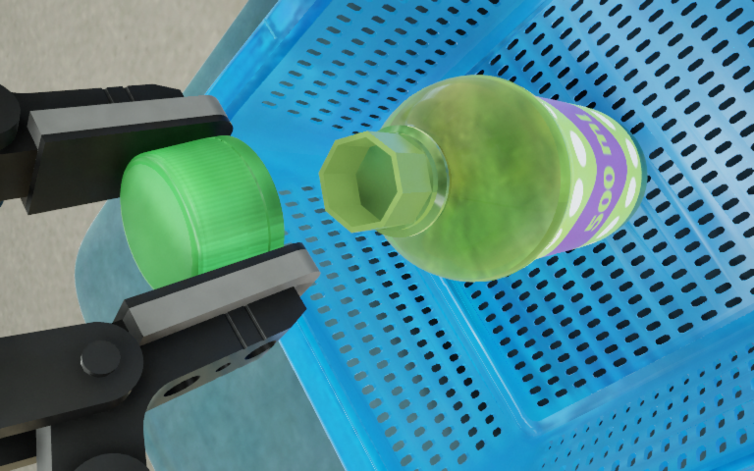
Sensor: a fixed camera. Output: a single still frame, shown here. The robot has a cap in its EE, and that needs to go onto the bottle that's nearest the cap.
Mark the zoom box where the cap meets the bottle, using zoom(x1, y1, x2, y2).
zoom(90, 0, 540, 450)
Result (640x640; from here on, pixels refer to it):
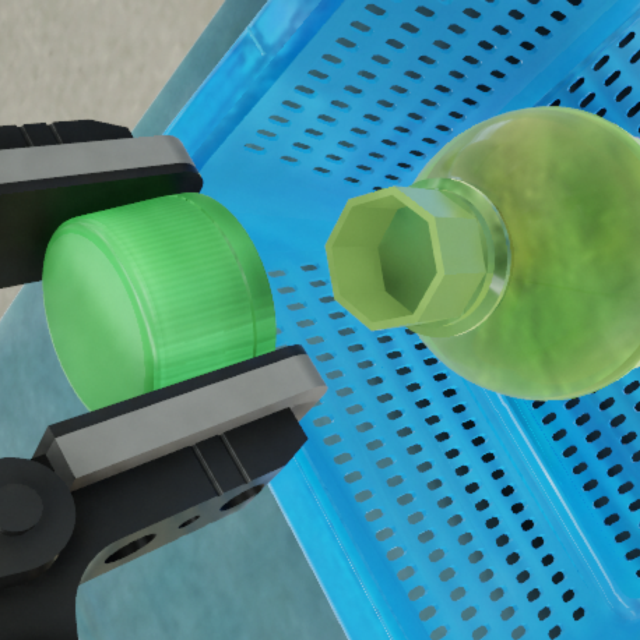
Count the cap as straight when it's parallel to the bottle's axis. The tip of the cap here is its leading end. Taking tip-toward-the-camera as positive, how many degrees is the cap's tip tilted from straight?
12.4 degrees
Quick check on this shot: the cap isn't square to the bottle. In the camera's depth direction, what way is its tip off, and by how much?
Toward the camera, 12.4°
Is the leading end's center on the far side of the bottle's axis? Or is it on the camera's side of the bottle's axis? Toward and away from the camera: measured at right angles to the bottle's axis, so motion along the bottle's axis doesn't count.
far side
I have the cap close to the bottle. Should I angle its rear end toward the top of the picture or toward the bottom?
Top
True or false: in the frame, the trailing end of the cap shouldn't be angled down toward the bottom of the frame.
True
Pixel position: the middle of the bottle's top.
(382, 259)
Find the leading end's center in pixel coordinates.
(210, 298)
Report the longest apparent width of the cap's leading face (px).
215 px
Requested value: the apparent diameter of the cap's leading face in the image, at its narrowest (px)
114 px
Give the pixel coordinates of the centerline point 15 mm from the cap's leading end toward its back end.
(115, 323)
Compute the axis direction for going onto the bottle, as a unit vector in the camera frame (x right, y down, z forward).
[0.54, -0.08, 0.83]
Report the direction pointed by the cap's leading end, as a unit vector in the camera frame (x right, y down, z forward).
[0.69, -0.25, 0.68]
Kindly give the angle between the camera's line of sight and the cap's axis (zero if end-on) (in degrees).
58.3 degrees
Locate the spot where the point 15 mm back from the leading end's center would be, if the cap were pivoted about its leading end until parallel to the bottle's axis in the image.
(126, 304)
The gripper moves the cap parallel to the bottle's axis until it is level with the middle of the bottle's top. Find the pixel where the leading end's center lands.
(357, 288)
